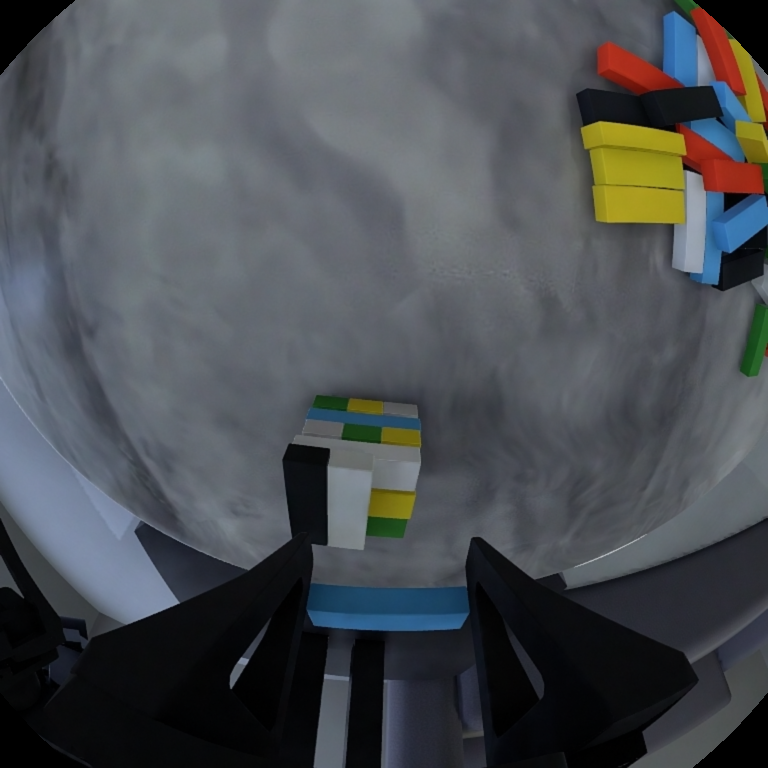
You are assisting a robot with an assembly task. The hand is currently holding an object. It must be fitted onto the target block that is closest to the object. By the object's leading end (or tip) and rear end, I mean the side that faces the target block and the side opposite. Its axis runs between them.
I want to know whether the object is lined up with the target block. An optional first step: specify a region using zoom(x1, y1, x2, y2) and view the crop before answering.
zoom(270, 440, 490, 660)
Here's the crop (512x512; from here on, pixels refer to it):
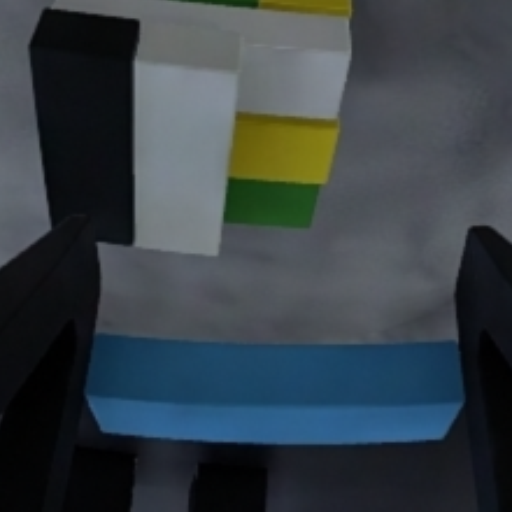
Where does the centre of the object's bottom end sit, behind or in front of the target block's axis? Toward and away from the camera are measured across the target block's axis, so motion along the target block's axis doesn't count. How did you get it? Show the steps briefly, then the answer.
Leading end at (275, 365), target block at (280, 155)
Gap along the axis ≈ 44.6 mm
Pushed straight on, it lands at (279, 148)
Its miss has a component of 7.0 px toward the viewer
Scale that way ≈ 3.5 px/mm
Offset = 7.0 / 3.5 = 2.0 mm
Answer: in front
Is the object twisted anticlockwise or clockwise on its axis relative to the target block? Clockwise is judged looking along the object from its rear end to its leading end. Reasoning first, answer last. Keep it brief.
Across its leading end, its midline runs from (102, 354) to (447, 361)
Matched to the target block, that would run from (100, 349) to (444, 367)
So it's rolled about 4° anticlockwise
Answer: anticlockwise
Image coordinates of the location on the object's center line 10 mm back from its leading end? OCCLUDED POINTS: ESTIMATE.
(273, 425)
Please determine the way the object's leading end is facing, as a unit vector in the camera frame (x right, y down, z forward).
[0.02, -0.49, 0.87]
